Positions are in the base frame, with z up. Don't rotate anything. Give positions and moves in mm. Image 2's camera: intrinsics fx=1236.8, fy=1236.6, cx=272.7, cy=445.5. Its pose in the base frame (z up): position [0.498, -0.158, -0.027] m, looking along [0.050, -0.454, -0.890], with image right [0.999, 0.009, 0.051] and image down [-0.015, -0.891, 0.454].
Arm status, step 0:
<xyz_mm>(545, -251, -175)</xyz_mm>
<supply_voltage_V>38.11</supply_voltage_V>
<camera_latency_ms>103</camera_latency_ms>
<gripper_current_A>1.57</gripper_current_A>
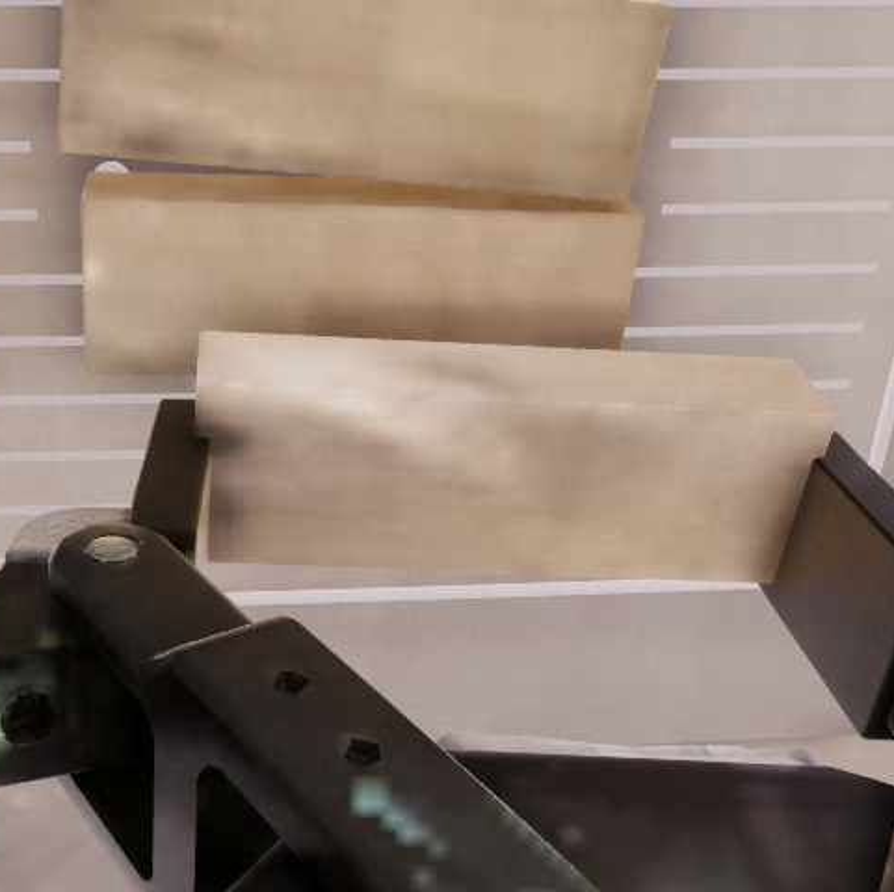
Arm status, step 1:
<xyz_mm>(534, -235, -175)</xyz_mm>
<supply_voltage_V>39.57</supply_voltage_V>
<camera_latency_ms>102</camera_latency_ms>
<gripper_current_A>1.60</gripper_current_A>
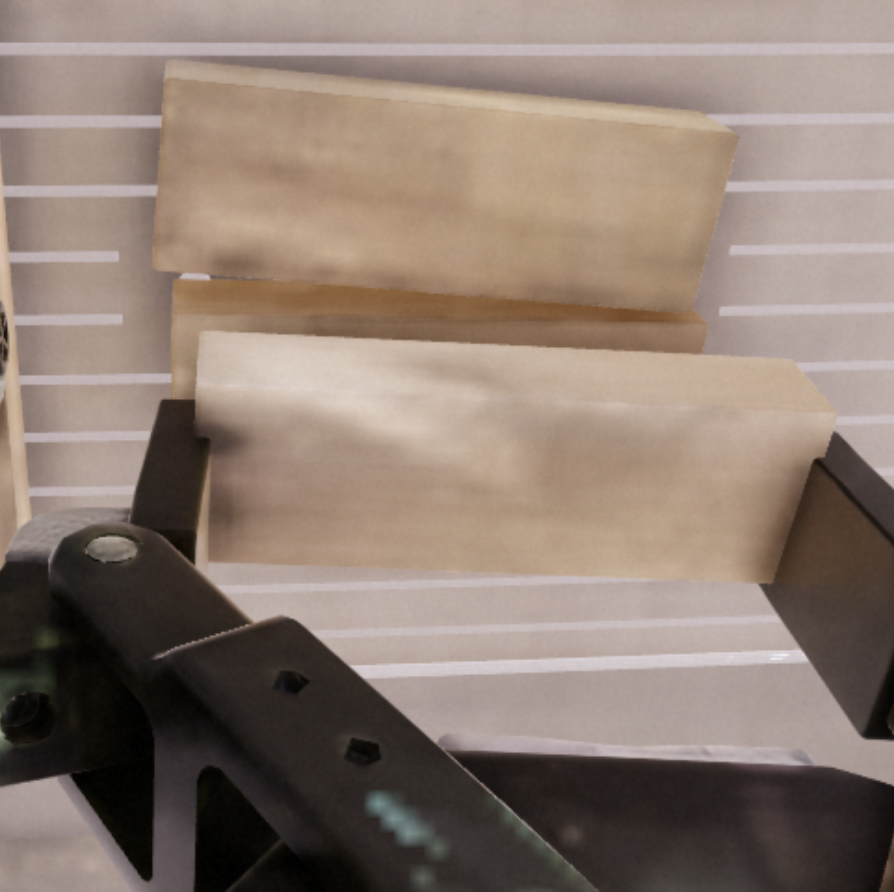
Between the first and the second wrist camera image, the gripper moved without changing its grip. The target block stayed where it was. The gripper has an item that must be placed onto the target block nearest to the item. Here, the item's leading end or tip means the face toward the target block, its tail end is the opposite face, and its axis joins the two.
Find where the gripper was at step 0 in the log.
(545, -251, -175)

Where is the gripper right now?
(534, -235, -175)

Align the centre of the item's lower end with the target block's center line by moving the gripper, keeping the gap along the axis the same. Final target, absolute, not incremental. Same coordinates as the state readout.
(530, -238, -175)

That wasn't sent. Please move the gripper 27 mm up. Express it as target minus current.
(0, 0, 27)
